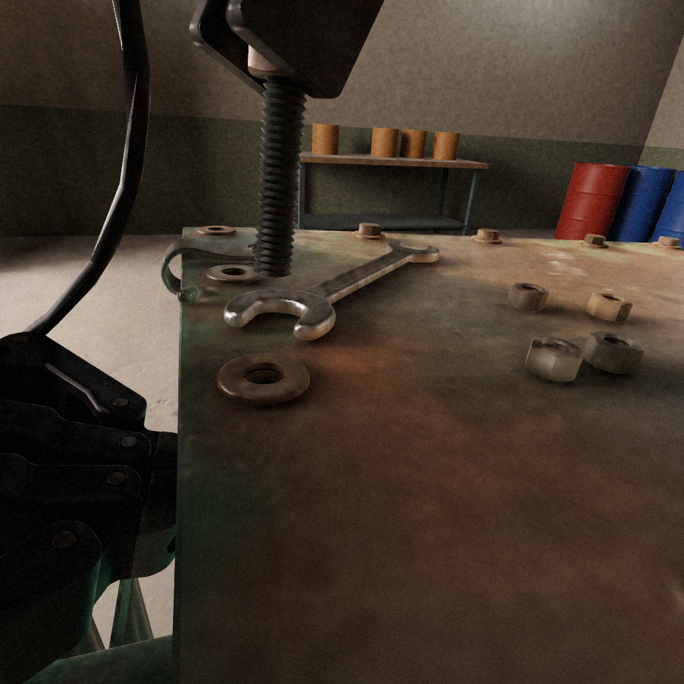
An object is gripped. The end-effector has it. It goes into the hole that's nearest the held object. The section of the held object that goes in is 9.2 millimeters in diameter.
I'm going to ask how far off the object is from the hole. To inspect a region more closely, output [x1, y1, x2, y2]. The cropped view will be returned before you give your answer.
[60, 110, 430, 480]
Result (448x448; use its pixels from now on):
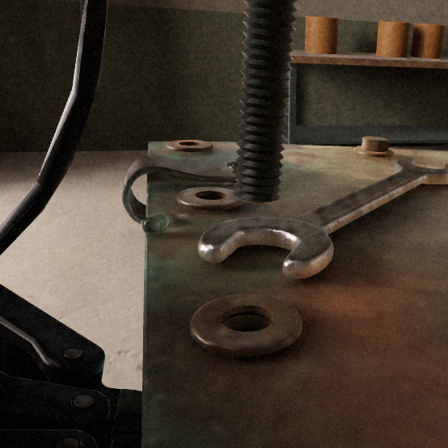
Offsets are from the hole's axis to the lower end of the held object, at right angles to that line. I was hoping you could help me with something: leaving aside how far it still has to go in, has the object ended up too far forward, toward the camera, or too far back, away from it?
back
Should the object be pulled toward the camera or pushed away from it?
pulled
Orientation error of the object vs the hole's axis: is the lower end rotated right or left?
Left
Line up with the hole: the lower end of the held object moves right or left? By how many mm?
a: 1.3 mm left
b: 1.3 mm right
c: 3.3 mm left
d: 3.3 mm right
a
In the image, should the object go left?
Yes
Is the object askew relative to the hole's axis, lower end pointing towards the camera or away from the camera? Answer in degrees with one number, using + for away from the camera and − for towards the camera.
-1
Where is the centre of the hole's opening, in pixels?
[247, 318]
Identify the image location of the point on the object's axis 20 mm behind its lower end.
[264, 91]
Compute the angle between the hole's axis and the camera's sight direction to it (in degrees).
60
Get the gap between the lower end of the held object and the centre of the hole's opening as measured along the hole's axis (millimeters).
26.8
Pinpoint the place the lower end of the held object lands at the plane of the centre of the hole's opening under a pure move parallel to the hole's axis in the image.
[253, 316]
